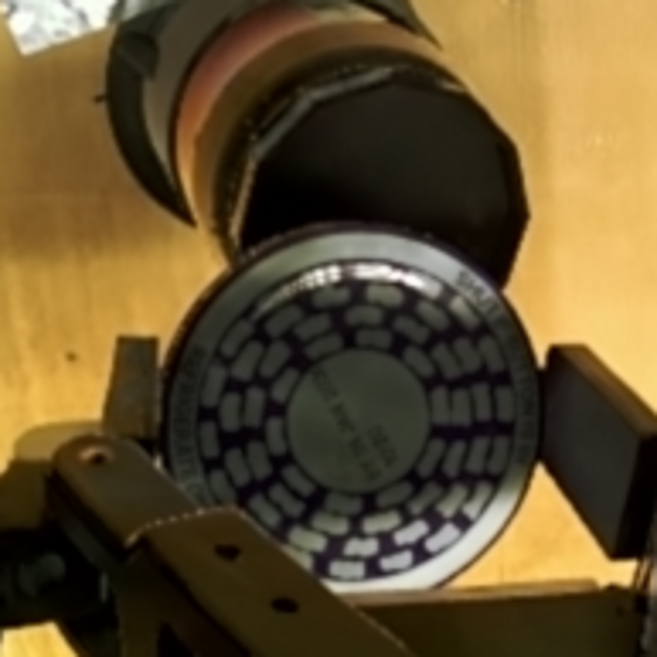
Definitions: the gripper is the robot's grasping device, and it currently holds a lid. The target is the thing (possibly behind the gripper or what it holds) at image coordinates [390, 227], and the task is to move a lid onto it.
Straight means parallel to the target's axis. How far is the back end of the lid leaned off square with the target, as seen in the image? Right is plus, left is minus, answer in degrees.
-3°
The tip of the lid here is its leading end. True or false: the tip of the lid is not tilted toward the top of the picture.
True
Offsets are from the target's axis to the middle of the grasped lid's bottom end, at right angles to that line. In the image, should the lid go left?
No
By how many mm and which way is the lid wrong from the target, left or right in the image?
15.0 mm left
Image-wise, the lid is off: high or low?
Low
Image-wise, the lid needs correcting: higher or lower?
Higher
